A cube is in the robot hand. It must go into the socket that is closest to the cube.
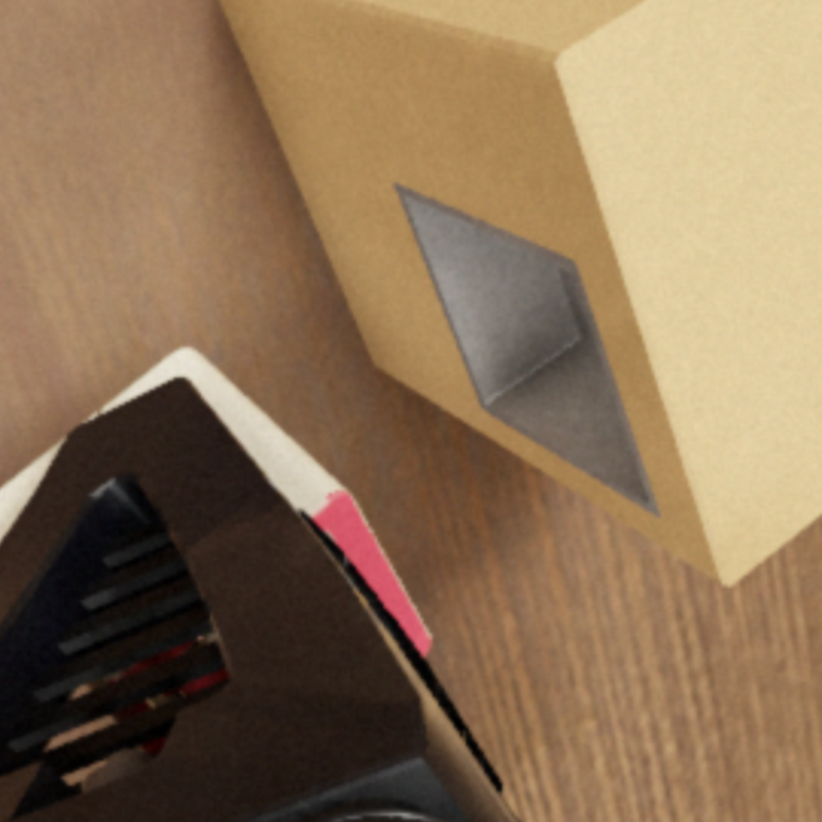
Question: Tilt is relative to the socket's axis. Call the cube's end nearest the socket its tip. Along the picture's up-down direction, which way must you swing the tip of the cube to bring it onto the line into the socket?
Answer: Downward

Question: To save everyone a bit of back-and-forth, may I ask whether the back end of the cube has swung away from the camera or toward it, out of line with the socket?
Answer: Away

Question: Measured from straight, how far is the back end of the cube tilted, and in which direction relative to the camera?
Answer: 5°, away from the camera

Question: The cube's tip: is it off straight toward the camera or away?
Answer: Toward, by 5°.
